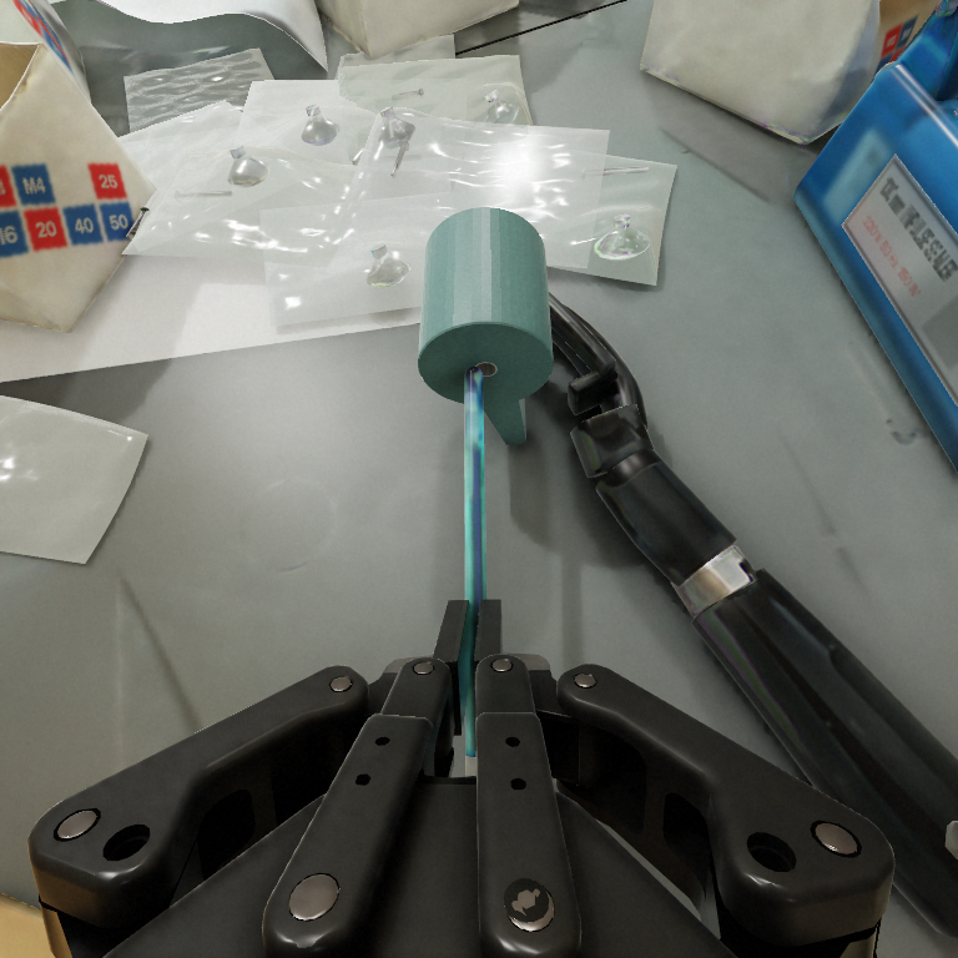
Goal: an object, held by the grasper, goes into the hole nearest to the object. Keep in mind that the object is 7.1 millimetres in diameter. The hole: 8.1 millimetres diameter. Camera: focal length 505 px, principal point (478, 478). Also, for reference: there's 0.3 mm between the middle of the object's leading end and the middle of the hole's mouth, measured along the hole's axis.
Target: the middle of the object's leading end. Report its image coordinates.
(473, 370)

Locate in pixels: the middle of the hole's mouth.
(485, 369)

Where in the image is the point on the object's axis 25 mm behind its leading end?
(474, 428)

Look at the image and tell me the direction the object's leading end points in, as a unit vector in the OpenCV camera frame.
[-0.01, -0.94, 0.34]

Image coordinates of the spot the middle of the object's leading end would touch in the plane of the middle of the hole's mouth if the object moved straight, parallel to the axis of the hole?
(473, 369)

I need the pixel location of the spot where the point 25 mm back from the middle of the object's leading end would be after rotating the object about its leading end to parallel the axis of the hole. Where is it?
(473, 426)

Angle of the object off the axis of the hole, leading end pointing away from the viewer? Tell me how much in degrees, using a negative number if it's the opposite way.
-5

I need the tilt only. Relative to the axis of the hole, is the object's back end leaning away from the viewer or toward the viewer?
Away

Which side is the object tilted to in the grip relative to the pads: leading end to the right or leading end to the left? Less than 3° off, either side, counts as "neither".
neither

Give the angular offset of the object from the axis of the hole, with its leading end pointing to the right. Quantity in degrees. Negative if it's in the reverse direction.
-1
